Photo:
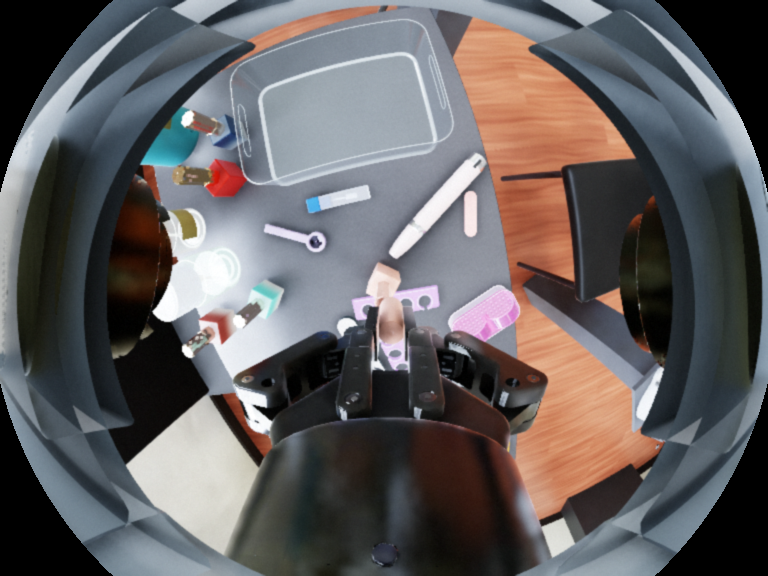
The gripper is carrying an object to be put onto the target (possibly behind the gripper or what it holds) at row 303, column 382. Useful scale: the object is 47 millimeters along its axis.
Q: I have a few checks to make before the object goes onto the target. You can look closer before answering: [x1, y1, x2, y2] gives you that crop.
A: [350, 250, 450, 350]
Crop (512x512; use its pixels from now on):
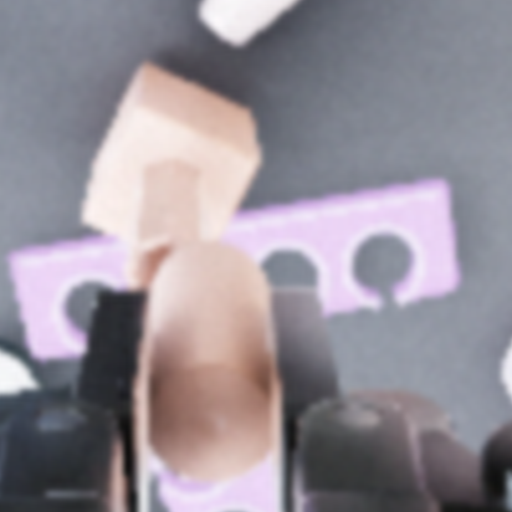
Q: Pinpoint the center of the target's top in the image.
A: [168, 274]
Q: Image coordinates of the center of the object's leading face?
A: [210, 295]
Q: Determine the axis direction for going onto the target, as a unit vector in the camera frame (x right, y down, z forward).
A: [0.01, -0.30, 0.95]
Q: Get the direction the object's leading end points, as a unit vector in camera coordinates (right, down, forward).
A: [0.02, -0.27, 0.96]
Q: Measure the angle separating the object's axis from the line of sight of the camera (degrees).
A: 20°
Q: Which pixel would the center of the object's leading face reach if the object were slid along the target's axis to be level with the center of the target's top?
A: [209, 285]
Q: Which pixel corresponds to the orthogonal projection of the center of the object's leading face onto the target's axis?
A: [168, 284]
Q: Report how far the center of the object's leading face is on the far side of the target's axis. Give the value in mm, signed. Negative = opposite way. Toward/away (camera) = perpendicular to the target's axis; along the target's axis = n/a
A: 1.9
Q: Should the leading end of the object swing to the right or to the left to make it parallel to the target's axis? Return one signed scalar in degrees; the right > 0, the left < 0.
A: -1
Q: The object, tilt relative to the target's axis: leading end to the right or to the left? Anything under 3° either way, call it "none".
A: none
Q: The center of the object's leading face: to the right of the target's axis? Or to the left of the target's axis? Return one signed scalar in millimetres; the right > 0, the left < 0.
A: 6.4
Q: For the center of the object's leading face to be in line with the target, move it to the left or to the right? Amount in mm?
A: Left, 6.4 mm
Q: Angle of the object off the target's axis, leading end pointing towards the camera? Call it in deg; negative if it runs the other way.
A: -2
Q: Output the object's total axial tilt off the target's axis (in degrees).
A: 2°
